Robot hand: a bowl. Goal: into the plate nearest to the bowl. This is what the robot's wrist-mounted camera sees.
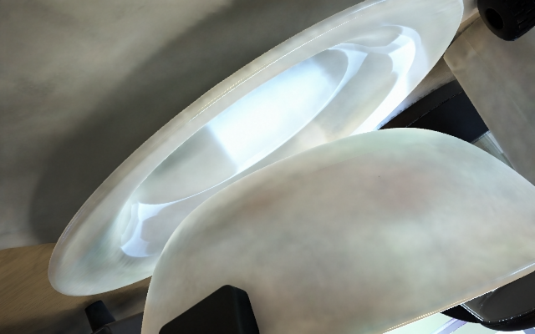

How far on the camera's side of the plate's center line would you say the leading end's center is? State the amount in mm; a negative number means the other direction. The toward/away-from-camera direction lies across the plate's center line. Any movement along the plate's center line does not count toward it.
16.8

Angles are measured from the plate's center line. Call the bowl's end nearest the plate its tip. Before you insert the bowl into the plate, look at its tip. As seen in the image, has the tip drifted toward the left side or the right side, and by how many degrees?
The right side, 13 degrees
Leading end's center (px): x=298, y=175
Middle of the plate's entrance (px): x=282, y=152
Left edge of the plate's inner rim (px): x=126, y=260
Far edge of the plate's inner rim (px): x=299, y=176
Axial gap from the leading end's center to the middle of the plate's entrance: 13.4 mm
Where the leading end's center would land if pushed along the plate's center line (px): x=276, y=143
